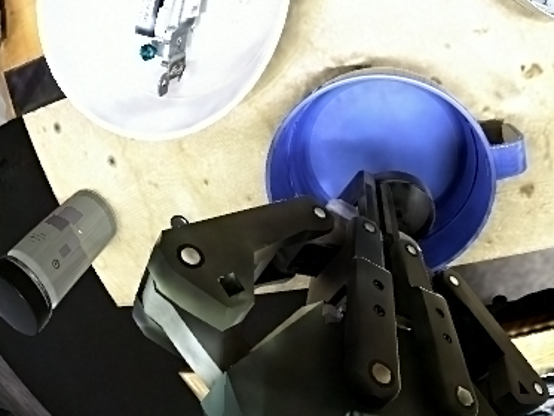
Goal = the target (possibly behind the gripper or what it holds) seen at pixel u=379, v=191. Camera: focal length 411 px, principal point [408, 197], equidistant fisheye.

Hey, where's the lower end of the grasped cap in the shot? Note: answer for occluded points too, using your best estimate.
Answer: [390, 207]
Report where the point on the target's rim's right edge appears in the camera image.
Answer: [489, 199]
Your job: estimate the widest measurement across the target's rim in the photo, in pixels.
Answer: 222 px
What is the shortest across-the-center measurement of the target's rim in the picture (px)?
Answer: 199 px
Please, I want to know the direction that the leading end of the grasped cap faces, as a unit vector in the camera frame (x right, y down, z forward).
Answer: [-0.12, -0.56, 0.82]
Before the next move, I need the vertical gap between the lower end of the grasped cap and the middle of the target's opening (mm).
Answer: 6 mm
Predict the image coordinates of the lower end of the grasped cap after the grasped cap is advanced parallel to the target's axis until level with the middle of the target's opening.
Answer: [390, 200]
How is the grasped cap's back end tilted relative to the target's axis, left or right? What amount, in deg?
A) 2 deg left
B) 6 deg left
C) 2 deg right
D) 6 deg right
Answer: D
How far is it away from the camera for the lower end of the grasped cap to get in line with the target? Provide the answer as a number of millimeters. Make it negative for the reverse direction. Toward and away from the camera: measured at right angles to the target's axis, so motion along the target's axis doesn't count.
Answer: -4
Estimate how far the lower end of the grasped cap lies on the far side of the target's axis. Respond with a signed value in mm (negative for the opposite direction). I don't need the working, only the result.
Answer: 4
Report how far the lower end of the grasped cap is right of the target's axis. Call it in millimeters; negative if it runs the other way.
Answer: 5
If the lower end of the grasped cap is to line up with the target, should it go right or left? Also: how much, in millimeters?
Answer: left, 5 mm
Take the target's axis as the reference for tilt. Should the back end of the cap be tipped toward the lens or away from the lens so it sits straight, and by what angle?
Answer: Toward the lens, 6°
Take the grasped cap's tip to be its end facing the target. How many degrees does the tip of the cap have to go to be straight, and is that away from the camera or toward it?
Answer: 6°, away from the camera
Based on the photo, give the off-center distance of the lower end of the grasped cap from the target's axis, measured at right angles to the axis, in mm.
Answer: 7 mm
